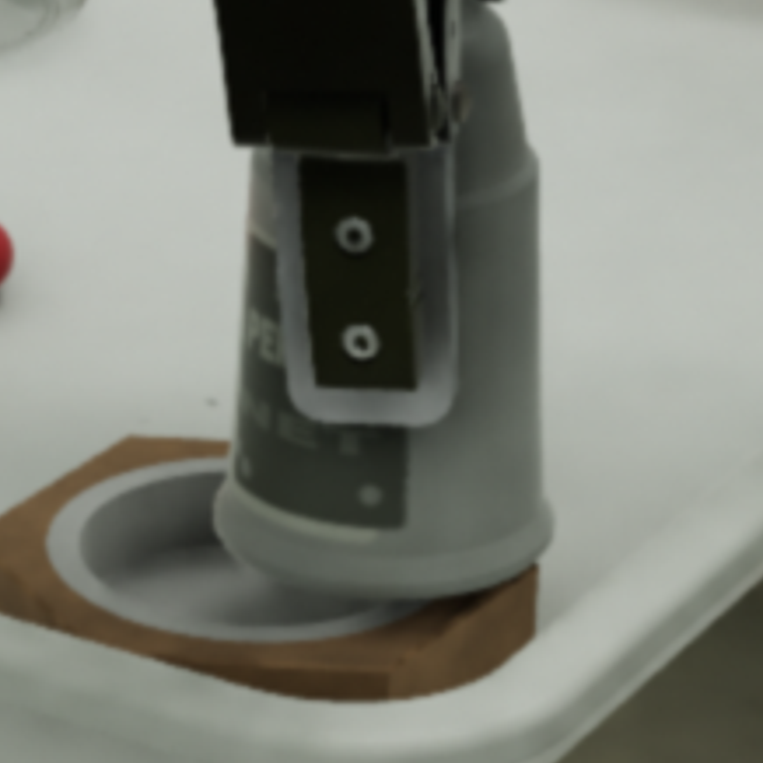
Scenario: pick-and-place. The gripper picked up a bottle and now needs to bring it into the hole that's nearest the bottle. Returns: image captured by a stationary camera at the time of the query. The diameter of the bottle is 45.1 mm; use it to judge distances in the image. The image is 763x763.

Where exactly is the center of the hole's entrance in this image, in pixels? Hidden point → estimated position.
(253, 546)
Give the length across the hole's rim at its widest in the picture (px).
349
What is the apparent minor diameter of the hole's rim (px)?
156
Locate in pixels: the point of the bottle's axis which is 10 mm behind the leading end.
(386, 458)
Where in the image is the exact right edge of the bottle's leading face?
(554, 532)
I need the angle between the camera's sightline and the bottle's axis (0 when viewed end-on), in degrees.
65
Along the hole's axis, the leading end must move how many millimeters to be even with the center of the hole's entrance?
3 mm
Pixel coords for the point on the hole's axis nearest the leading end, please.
(253, 526)
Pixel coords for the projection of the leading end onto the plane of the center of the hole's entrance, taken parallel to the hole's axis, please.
(383, 547)
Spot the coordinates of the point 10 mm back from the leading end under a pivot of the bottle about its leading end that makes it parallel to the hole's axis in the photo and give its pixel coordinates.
(387, 459)
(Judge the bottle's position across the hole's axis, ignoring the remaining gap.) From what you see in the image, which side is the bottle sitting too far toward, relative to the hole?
The right
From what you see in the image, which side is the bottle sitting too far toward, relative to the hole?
The right
